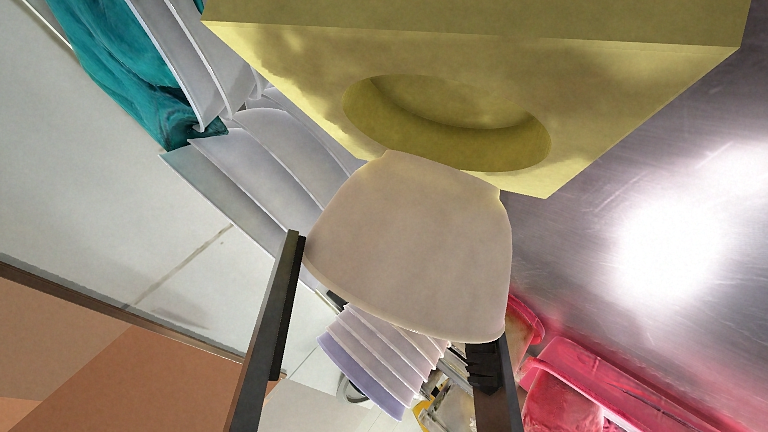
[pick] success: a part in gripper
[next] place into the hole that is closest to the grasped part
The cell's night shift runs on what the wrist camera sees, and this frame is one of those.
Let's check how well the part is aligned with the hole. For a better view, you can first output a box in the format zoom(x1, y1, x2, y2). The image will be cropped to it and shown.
zoom(240, 10, 620, 390)
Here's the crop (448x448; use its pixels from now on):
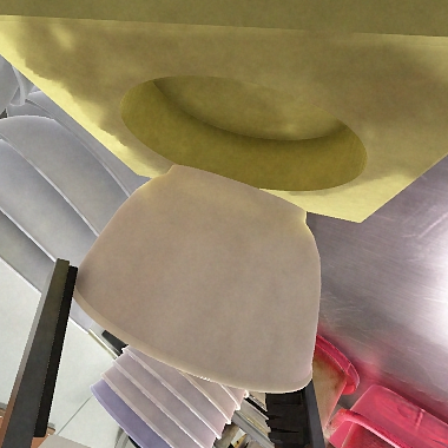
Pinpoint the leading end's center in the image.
[237, 189]
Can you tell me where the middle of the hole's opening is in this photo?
[233, 149]
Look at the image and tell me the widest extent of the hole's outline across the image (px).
254 px
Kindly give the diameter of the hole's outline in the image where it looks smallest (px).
101 px
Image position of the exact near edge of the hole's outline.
[248, 82]
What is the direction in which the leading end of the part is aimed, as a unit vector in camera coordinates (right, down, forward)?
[0.34, -0.93, -0.12]
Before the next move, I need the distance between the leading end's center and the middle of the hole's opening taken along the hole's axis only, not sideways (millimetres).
11 mm
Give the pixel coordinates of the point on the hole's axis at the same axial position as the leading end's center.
[224, 179]
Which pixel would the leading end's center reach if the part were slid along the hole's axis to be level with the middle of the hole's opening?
[245, 161]
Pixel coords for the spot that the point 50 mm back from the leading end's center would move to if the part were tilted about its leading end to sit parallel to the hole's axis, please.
[198, 323]
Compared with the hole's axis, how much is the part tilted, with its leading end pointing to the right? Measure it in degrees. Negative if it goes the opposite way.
4.7
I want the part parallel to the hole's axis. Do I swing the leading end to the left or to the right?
left
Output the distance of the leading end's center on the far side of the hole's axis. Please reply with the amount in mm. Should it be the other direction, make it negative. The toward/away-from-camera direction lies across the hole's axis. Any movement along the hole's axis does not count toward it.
9
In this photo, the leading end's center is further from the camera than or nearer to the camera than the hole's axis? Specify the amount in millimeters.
further, 9 mm
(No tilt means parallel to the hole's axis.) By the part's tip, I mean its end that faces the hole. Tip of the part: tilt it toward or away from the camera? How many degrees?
Away, 9.6°
